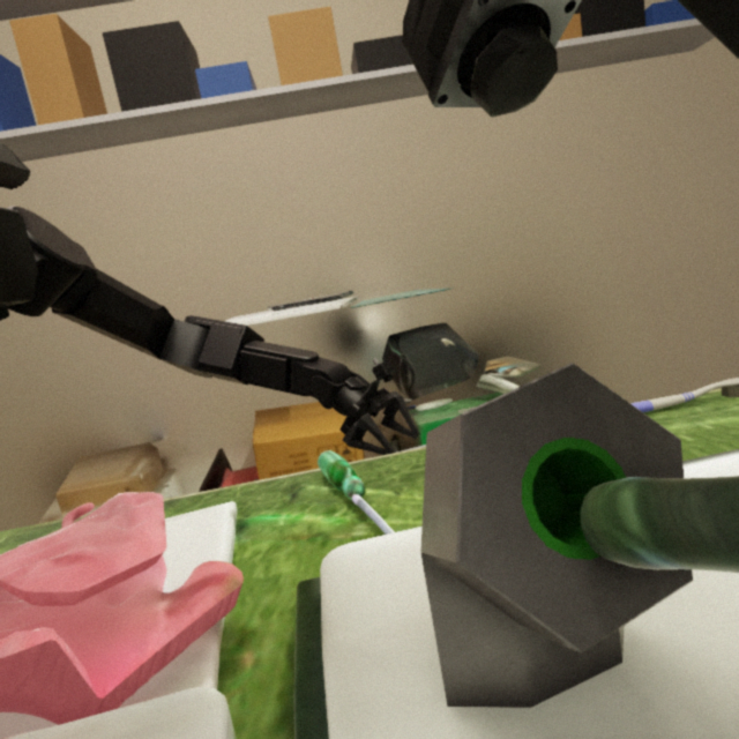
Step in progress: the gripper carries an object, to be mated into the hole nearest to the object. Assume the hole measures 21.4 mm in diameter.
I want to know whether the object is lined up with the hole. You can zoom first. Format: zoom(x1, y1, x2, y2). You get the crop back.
zoom(389, 340, 739, 690)
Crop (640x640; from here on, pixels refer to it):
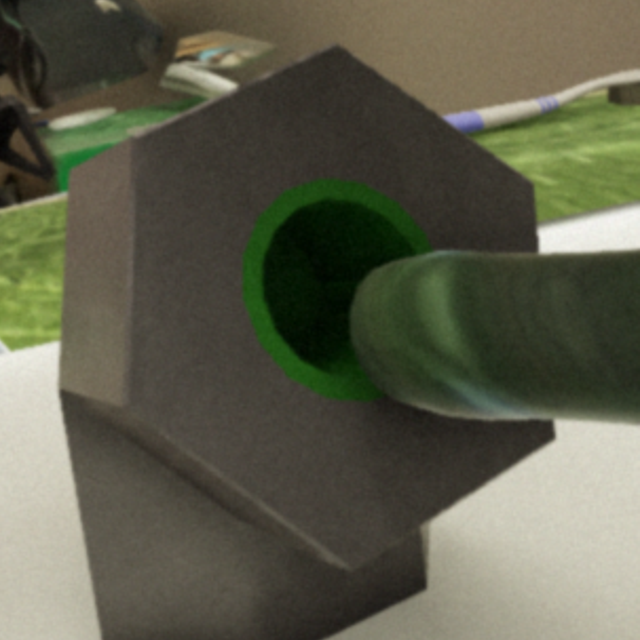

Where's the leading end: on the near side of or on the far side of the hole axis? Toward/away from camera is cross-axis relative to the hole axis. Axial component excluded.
far side

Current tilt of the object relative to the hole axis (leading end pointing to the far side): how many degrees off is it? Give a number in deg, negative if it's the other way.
-9

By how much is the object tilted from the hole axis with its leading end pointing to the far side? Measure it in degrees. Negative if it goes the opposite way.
-9

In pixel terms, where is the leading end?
[392, 332]

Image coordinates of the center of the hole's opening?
[344, 286]

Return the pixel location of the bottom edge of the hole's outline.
[355, 380]

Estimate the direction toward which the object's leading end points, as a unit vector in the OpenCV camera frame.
[-0.32, 0.26, 0.91]

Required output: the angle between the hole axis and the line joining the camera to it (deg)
31

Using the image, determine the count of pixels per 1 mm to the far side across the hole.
7.5

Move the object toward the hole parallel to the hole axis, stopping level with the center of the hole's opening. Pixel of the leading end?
[359, 331]
